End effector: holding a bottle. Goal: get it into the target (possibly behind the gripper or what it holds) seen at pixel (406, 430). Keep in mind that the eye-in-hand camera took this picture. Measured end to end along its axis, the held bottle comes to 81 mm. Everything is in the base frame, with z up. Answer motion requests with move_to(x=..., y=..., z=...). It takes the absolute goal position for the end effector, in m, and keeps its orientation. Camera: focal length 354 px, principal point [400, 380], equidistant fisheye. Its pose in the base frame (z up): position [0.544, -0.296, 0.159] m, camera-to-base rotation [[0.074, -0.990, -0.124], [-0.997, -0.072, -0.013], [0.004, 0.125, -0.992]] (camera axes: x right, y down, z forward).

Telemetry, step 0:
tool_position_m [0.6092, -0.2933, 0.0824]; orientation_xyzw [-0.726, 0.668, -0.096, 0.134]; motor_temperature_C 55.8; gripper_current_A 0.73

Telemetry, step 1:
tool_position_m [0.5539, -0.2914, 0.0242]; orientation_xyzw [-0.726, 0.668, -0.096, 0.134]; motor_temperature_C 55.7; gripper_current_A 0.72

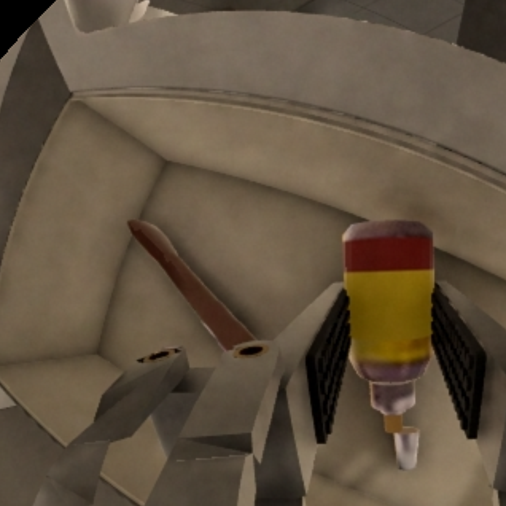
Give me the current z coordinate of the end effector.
0.0242
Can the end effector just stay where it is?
move_to(x=0.5539, y=-0.2914, z=0.0242)
